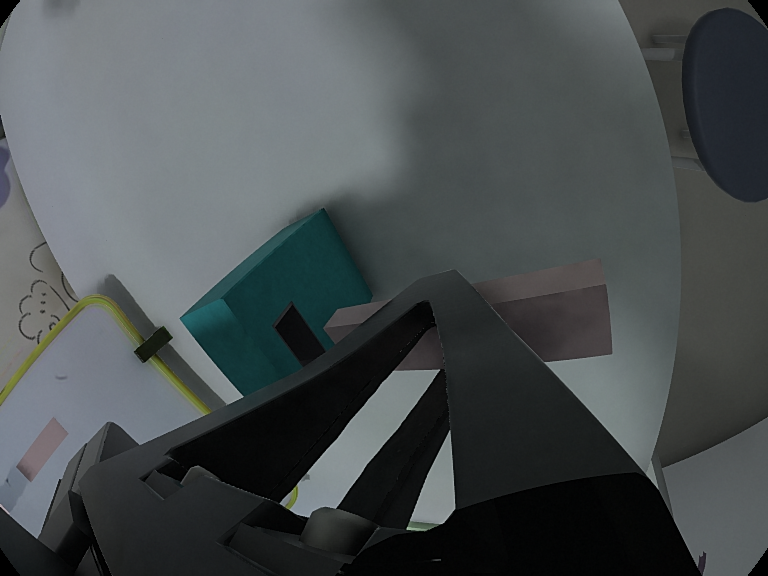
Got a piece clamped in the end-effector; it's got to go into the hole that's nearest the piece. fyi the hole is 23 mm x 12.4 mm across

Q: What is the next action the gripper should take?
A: Tilt the piece's rear end 6° toward the top of the picture and 13° away from the viewer, pivoting on its leading end. Shift the piece 0.3 cm toward the top of the picture and 0.7 cm toward the viewer. Then push it straight in.
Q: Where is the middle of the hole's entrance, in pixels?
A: (303, 342)
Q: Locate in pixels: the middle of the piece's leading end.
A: (346, 340)
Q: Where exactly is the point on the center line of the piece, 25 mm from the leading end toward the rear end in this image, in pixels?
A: (411, 334)
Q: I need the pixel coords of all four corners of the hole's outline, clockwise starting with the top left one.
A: (292, 304), (328, 355), (315, 380), (274, 327)
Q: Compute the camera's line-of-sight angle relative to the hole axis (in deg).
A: 49
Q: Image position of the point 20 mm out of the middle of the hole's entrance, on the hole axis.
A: (354, 330)
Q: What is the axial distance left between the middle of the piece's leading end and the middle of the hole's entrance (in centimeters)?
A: 1.2
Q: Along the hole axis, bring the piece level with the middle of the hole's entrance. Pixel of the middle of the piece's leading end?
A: (318, 347)
